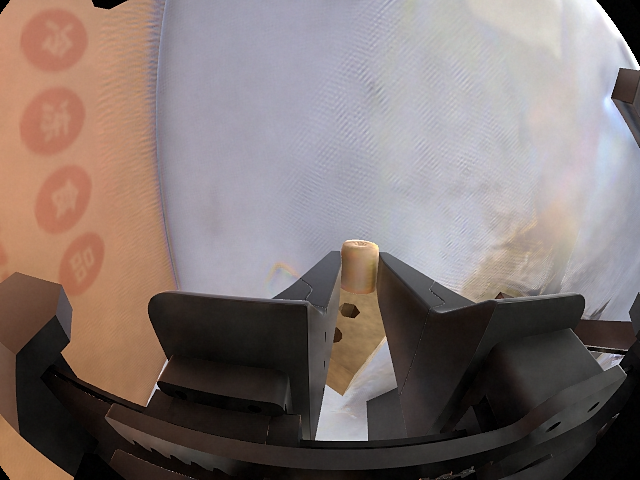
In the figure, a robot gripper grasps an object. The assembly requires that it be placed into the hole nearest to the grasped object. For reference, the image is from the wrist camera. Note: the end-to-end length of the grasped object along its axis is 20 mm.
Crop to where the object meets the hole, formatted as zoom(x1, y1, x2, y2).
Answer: zoom(290, 200, 470, 380)
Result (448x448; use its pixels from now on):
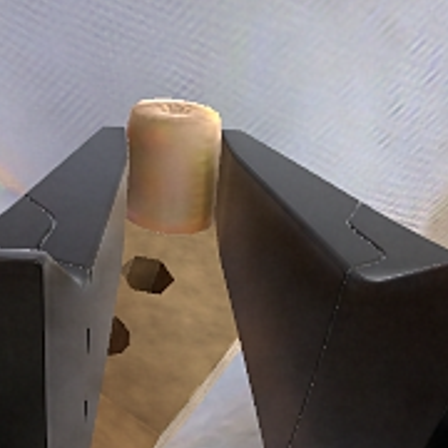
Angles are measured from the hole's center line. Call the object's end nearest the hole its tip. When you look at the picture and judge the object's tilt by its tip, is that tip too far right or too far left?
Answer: The tip is too far right.
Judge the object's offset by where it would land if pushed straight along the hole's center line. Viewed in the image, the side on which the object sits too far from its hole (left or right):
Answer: Right
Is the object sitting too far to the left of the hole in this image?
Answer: No
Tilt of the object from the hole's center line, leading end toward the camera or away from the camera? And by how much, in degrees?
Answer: Toward, 7 degrees
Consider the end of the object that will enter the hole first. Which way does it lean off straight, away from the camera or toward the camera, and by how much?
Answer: Toward the camera, 7°
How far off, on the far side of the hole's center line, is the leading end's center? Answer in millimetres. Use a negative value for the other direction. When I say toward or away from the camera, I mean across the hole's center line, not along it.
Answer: -1.4
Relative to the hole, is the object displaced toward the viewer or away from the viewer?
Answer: Toward the viewer
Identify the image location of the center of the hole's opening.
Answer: [90, 328]
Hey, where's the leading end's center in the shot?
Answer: [166, 216]
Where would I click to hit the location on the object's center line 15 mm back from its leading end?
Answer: [173, 136]
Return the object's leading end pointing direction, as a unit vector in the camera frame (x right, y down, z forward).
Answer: [-0.01, 0.93, 0.36]
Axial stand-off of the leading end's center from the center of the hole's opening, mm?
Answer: 35.1 mm
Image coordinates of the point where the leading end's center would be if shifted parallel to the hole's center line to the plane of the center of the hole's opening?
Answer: [121, 343]
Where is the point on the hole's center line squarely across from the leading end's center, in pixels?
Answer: [128, 199]
